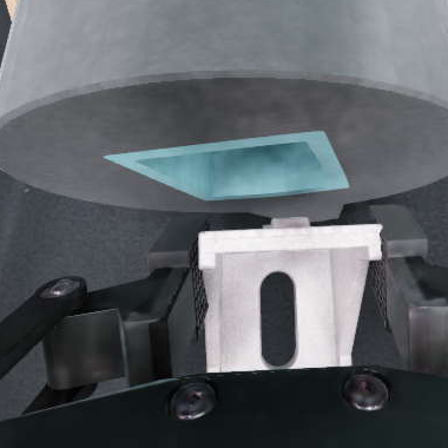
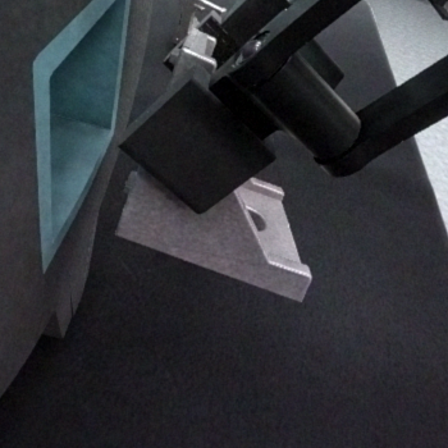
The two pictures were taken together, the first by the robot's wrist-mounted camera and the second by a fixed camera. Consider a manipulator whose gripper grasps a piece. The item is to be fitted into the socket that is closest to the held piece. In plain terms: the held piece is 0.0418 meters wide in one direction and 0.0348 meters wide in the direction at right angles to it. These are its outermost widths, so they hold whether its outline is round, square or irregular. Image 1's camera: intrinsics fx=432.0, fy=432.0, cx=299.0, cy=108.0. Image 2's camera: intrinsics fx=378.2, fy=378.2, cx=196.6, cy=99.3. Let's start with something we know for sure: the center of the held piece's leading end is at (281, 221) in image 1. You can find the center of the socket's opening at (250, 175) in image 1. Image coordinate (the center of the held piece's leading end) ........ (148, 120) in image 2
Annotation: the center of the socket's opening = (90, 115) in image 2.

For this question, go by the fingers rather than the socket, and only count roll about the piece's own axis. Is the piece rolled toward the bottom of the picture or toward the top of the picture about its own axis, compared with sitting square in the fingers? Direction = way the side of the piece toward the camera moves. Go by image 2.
Up
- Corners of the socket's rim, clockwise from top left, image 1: (133, 160), (305, 140), (336, 187), (214, 198)
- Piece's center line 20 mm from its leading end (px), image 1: (284, 315)
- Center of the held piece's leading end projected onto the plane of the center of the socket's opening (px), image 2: (100, 108)
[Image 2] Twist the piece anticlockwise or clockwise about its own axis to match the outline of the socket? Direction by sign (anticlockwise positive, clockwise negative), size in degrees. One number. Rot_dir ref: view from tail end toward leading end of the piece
20
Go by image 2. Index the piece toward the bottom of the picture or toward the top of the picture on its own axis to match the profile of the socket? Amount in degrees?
20° down
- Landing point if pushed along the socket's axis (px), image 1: (280, 176)
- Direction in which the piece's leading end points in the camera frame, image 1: [-0.05, -0.96, 0.29]
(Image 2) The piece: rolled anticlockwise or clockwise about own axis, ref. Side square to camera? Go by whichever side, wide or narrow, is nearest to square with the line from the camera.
Anticlockwise
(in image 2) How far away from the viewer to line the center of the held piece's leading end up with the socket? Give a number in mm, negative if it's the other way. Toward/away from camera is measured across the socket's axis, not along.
-7.0
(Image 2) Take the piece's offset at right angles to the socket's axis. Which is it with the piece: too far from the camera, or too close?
Too far from the camera, 7.0 mm.
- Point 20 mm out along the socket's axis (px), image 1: (250, 264)
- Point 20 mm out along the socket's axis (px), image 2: (185, 140)
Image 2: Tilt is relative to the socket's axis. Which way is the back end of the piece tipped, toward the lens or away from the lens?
Away from the lens
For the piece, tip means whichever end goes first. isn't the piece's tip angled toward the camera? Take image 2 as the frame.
yes
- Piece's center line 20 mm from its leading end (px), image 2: (231, 151)
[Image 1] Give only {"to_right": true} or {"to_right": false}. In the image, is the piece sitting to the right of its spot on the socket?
{"to_right": true}
